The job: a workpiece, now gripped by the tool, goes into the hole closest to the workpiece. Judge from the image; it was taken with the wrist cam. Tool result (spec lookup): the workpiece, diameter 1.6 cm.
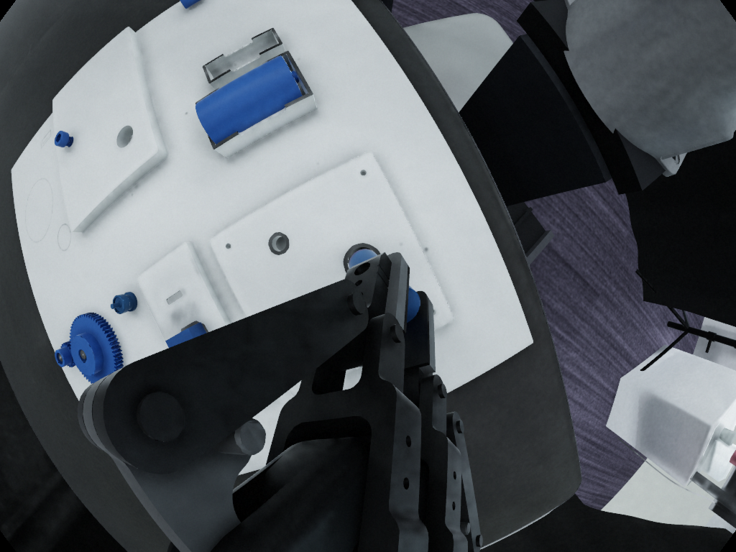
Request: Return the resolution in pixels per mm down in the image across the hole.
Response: 1.8
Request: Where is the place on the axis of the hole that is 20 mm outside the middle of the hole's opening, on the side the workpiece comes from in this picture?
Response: (363, 264)
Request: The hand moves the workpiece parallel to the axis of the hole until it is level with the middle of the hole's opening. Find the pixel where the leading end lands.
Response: (363, 262)
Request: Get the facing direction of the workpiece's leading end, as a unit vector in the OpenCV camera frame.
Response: [-0.29, -0.36, 0.88]
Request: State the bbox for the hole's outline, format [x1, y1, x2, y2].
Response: [347, 247, 378, 277]
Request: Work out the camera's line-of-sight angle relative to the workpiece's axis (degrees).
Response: 26°
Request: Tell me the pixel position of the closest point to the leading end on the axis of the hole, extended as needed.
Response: (363, 263)
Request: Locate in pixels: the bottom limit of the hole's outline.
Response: (362, 277)
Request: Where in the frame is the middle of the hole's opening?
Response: (362, 262)
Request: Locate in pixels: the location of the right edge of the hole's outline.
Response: (378, 262)
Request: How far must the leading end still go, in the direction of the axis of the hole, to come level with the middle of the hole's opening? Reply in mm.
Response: Hard to tell when looking along the axis: roughly 13 to 31 mm. A side view would settle it.
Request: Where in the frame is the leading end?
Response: (363, 263)
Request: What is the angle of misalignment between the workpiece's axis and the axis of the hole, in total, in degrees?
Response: 23°
